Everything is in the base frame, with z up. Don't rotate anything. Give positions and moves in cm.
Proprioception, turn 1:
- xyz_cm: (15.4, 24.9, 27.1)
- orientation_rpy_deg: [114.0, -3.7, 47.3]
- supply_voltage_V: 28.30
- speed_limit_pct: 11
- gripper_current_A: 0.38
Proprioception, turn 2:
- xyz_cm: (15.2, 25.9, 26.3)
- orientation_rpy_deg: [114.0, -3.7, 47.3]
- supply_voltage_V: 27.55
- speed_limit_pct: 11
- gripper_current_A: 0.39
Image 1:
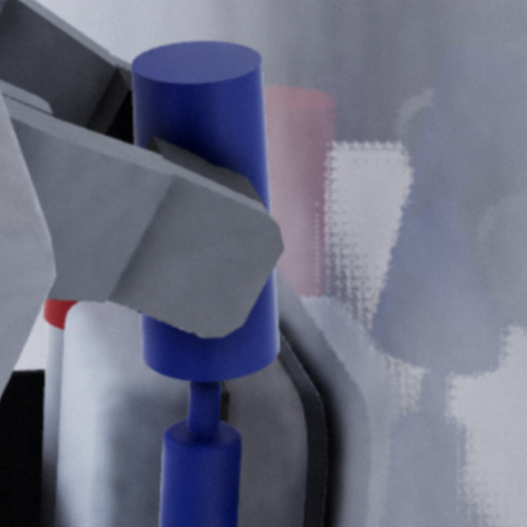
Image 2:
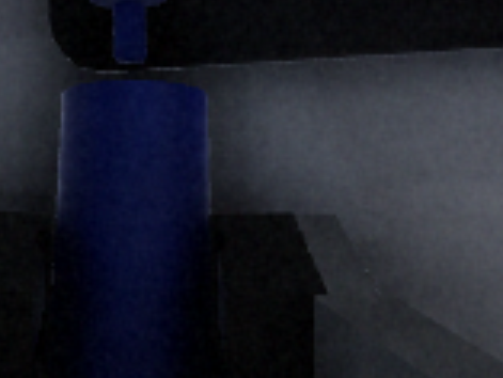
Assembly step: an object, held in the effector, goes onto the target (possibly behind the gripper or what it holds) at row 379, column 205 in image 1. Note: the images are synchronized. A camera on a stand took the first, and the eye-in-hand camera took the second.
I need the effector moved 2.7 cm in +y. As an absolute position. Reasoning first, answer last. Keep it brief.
Now at (15.2, 25.9, 26.3)
Move by (0.0, 2.7, 0.0)
x: 15.2 + 0.0 = 15.2
y: 25.9 + 2.7 = 28.6
z: 26.3 + 0.0 = 26.3
Answer: (15.2, 28.6, 26.3)
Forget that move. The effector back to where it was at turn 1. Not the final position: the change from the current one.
(0.2, -1.0, 0.8)
